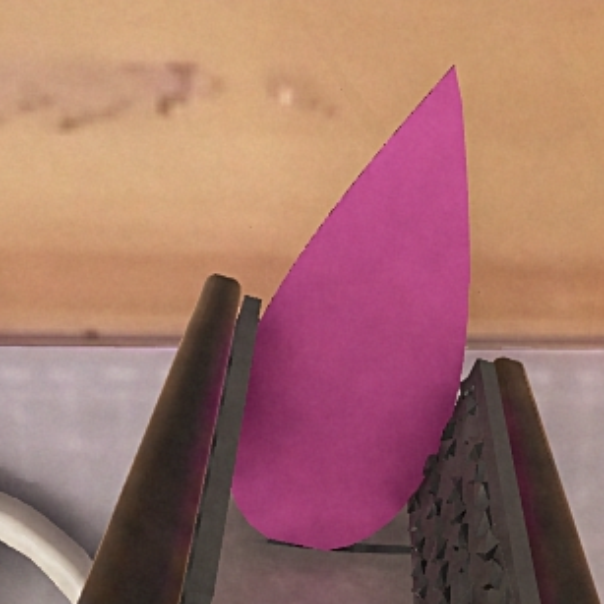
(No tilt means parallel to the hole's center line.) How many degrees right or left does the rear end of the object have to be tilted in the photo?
12° left.

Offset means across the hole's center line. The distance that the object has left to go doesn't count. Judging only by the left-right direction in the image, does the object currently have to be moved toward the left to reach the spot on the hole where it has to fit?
No

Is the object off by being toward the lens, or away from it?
Toward the lens, 3 mm.

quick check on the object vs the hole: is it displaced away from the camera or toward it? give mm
toward the camera, 3 mm

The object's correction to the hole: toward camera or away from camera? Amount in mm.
Away from camera, 3 mm.

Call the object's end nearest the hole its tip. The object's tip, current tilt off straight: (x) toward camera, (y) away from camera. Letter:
y
